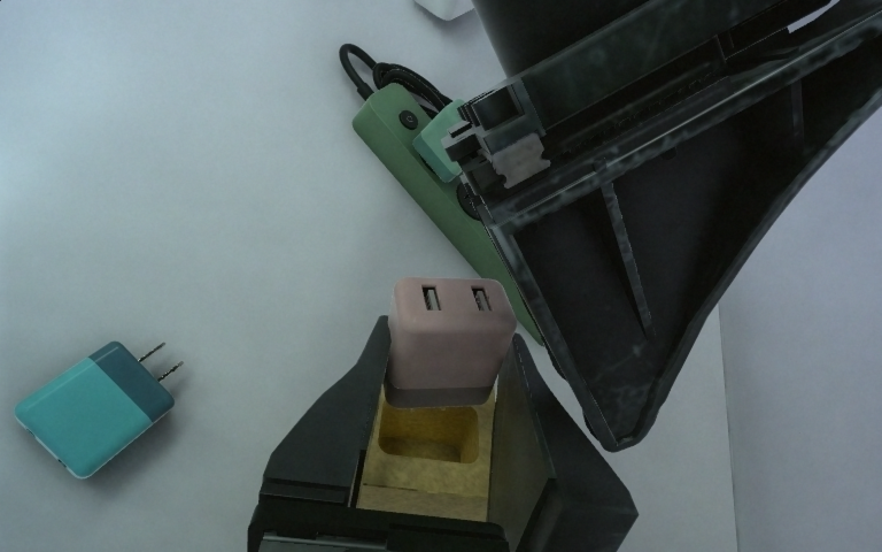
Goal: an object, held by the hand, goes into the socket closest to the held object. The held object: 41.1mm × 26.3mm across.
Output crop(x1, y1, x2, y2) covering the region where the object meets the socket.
crop(260, 222, 590, 552)
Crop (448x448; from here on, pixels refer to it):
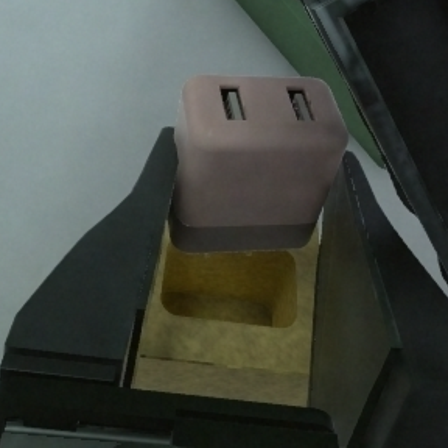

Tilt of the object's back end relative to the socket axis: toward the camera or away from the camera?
away

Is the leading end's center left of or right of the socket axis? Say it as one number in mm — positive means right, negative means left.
-4

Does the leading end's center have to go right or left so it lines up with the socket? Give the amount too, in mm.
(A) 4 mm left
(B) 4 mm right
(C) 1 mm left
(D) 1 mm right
B

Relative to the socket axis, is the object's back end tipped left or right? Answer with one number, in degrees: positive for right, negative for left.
-1

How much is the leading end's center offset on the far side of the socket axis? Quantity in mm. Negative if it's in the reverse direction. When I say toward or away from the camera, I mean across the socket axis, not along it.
-4

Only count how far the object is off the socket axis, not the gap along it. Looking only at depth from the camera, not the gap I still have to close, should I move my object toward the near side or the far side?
Toward the far side.

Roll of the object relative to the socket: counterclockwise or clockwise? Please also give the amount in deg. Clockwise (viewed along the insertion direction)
counterclockwise, 11°

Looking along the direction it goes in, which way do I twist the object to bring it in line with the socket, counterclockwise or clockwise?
Twist it 11° clockwise.
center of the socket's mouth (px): (230, 279)
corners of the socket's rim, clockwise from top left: (168, 232), (295, 249), (298, 330), (158, 313)
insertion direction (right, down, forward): [-0.19, 0.74, 0.65]
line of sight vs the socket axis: 33°
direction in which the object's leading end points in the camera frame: [-0.19, 0.77, 0.61]
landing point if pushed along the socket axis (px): (216, 286)
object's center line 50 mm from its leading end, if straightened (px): (260, 141)
